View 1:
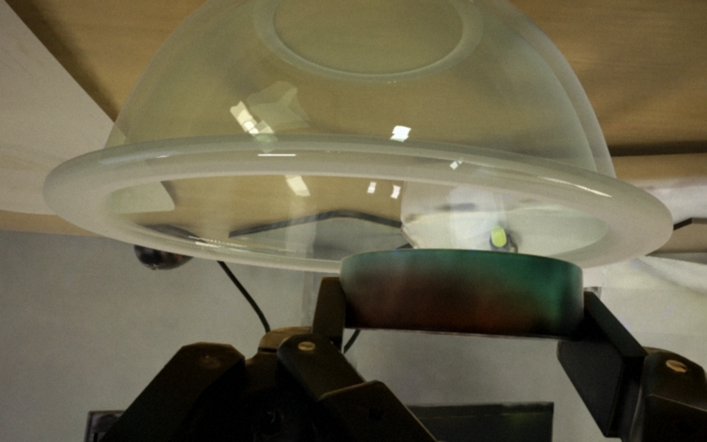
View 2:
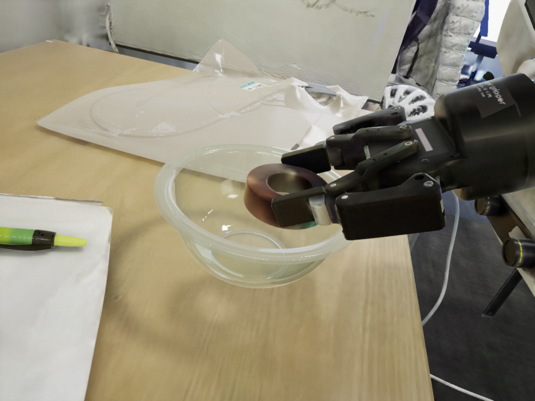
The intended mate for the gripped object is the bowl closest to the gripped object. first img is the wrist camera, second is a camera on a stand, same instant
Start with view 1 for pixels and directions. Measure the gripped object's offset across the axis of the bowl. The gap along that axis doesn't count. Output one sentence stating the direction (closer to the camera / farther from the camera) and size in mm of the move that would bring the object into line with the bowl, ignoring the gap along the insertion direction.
Move it 19 mm farther from the camera.

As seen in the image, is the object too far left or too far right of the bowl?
Too far right
